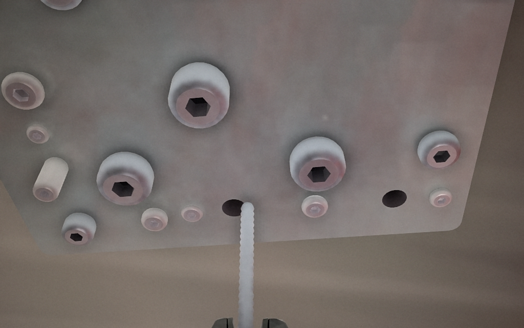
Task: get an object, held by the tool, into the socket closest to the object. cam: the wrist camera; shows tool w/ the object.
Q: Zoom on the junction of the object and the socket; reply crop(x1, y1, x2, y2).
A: crop(170, 140, 350, 320)
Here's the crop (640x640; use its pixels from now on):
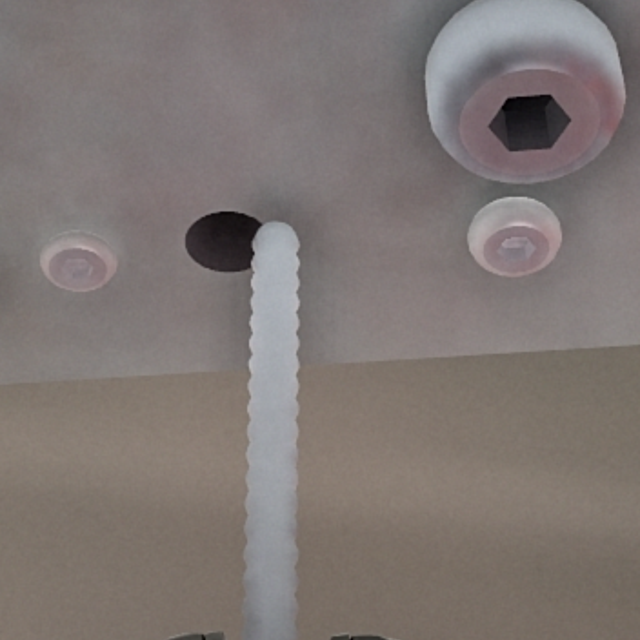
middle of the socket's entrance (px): (228, 242)
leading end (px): (275, 235)
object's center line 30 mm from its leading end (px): (270, 600)
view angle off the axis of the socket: 45 degrees
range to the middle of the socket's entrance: 13.2 cm
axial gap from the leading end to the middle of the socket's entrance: 2 mm
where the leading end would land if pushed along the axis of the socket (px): (275, 219)
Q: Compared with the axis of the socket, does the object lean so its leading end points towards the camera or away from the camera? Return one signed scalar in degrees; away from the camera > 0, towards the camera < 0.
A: 1
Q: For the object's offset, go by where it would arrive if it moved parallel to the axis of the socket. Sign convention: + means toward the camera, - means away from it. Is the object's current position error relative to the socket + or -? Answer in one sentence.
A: The error is +.
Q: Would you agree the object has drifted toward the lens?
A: Yes
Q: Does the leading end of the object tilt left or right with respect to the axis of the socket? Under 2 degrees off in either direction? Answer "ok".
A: ok
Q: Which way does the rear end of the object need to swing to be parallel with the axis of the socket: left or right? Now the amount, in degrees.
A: 0 degrees
